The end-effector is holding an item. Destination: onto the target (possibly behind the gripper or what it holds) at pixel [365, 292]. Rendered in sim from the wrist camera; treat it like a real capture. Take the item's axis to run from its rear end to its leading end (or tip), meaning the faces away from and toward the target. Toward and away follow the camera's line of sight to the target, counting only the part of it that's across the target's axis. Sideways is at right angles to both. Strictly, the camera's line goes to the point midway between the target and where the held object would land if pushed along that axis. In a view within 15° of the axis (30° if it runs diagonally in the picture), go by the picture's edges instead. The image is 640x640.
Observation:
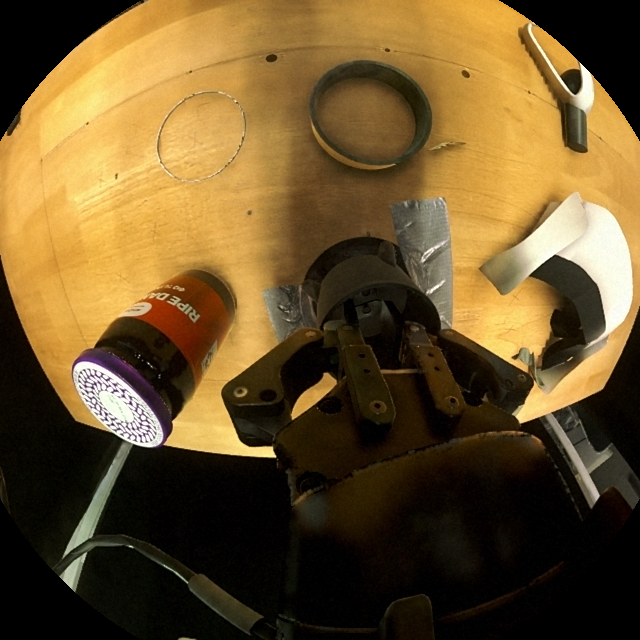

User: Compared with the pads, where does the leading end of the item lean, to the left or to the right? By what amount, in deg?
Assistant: Hard to tell from this view: somewhere between 24° left and 31° right. I'd look again from closer, or from another side.

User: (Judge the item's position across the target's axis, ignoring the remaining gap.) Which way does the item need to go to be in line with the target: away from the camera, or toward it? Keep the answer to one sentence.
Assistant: It needs to go away from the camera.

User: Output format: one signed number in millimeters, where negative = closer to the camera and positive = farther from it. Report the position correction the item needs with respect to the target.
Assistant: 3.2
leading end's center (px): (366, 308)
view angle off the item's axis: 28°
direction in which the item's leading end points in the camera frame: [0.01, -0.48, 0.88]
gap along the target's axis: 33.5 mm
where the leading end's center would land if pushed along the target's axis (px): (359, 291)
